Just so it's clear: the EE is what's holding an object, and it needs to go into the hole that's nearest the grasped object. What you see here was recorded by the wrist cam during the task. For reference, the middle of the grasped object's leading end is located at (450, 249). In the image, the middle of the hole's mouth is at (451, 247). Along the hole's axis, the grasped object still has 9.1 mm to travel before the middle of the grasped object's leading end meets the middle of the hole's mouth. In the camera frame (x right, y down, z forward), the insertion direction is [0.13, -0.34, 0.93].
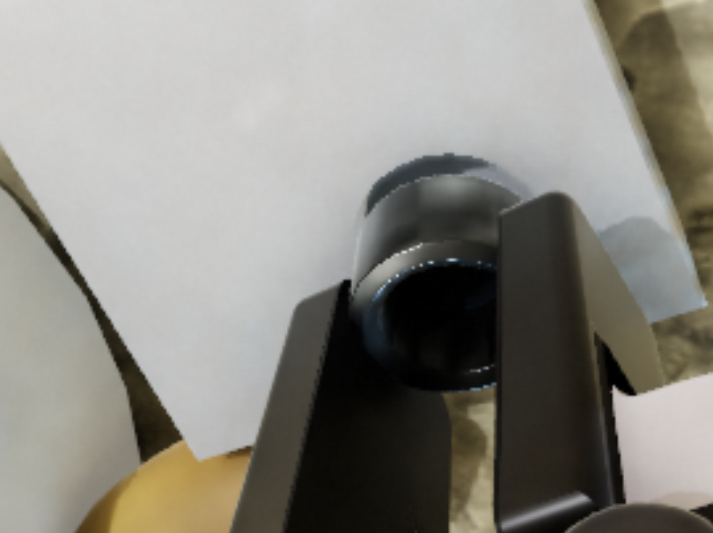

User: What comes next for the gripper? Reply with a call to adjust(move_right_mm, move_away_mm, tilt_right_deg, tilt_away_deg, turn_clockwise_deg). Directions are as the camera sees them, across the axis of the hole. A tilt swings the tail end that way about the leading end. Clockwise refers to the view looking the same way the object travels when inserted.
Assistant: adjust(0.0, 4.4, -10, -10, 0)
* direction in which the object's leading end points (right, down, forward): [0.01, -0.53, 0.85]
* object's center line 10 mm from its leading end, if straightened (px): (437, 295)
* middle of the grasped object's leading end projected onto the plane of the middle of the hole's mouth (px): (460, 214)
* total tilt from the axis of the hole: 14 deg
